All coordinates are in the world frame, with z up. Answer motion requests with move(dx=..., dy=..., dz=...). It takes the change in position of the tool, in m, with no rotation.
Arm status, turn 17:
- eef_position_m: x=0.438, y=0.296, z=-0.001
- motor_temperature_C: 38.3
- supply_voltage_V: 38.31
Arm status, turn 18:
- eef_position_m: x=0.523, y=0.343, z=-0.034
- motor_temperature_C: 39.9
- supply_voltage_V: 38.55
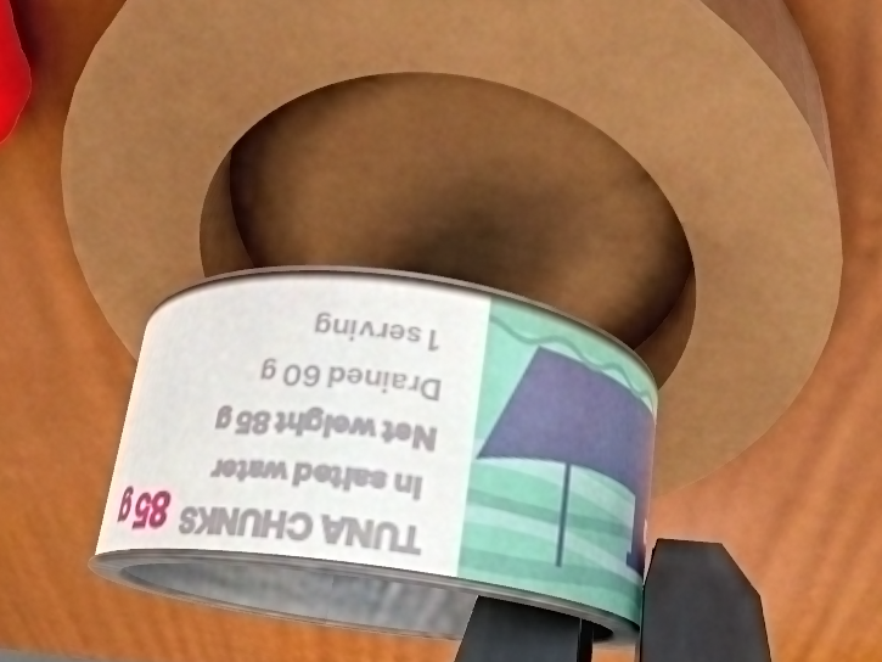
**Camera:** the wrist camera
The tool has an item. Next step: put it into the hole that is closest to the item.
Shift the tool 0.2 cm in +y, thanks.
move(dx=0.000, dy=0.002, dz=0.000)
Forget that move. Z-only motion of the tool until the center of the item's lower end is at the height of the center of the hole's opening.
move(dx=0.000, dy=0.000, dz=-0.015)
